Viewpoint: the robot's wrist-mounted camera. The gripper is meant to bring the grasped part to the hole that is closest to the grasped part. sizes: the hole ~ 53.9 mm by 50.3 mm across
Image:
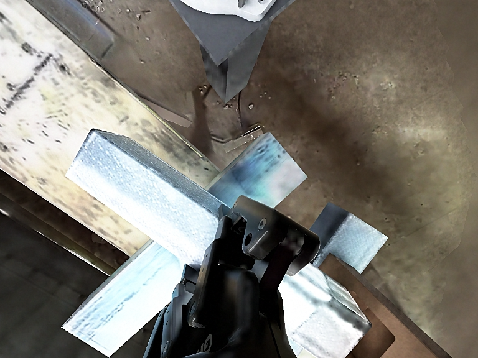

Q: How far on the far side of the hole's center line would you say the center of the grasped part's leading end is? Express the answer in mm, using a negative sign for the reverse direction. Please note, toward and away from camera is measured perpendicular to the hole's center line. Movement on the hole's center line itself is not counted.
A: 4.5

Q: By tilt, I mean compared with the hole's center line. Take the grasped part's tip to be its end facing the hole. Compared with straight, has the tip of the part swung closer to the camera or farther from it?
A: closer

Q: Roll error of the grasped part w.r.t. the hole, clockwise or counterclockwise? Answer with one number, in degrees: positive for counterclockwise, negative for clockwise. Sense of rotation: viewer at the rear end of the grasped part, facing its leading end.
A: -1

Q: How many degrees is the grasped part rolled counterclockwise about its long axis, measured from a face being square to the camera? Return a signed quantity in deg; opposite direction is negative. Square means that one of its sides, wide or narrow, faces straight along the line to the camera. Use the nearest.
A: -25
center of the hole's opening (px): (353, 331)
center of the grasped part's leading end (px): (338, 322)
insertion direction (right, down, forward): [0.82, 0.54, 0.18]
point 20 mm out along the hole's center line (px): (338, 323)
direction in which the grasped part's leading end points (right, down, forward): [0.82, 0.57, -0.04]
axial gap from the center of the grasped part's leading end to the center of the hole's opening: 14.5 mm
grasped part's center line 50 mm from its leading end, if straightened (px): (299, 301)
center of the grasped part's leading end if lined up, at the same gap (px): (342, 325)
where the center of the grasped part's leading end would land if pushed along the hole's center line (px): (349, 328)
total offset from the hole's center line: 4.5 mm
